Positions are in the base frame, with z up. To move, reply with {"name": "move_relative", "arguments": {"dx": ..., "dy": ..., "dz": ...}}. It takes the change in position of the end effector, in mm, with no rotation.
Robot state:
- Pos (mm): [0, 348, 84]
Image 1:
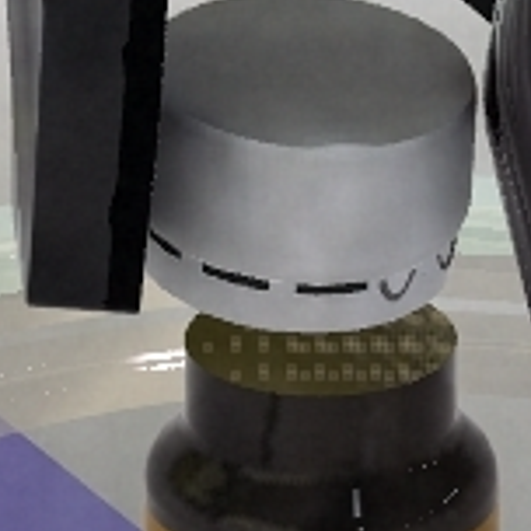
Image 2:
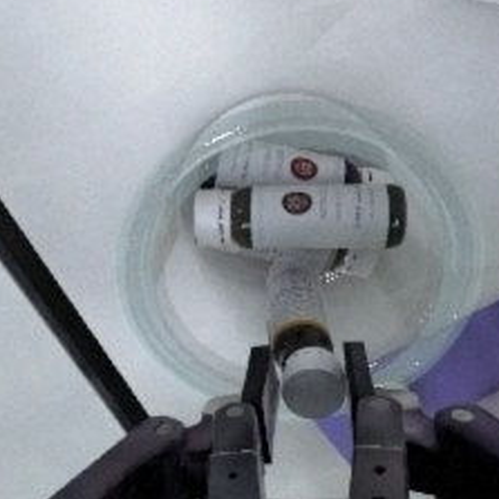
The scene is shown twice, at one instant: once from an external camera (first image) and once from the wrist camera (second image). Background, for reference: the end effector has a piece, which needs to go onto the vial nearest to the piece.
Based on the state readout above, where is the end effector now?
[0, 348, 84]
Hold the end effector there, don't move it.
{"name": "move_relative", "arguments": {"dx": 0, "dy": 0, "dz": 0}}
